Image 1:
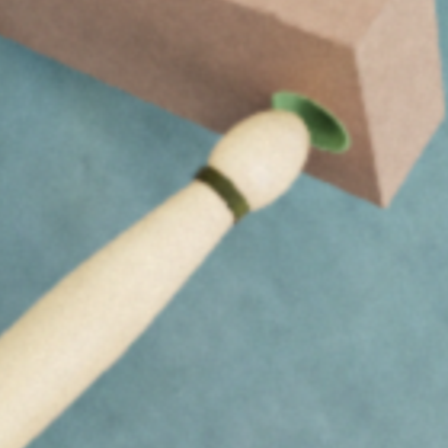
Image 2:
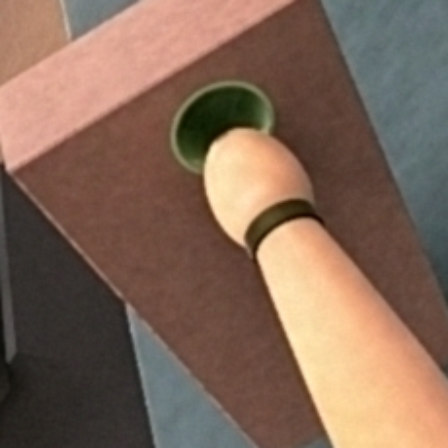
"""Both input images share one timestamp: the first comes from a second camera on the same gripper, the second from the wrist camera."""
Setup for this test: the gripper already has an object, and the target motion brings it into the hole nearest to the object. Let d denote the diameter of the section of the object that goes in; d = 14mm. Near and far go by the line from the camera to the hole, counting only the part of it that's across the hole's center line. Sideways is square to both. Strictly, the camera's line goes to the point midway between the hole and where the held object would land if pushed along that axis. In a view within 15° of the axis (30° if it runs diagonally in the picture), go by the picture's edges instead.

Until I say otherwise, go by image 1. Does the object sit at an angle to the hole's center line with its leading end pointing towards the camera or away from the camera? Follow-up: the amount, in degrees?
5° towards
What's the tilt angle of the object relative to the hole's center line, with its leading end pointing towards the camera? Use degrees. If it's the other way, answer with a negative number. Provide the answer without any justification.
5
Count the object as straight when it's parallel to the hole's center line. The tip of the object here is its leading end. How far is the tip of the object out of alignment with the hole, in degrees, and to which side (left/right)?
11 degrees, right
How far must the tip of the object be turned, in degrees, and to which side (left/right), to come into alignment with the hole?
11 degrees, left
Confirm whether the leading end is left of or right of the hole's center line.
Left
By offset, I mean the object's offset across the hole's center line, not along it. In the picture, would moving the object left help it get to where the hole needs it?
No
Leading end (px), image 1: [299, 120]
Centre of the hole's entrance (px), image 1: [310, 122]
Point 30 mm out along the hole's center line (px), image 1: [216, 259]
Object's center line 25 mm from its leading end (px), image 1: [197, 217]
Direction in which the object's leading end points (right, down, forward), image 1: [0.70, -0.64, 0.31]
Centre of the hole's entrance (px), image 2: [223, 130]
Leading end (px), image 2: [228, 141]
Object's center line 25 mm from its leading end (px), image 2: [303, 265]
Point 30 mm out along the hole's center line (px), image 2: [298, 255]
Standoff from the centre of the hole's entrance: 0.6 mm
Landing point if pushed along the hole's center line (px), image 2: [227, 139]
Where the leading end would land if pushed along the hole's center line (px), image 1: [301, 118]
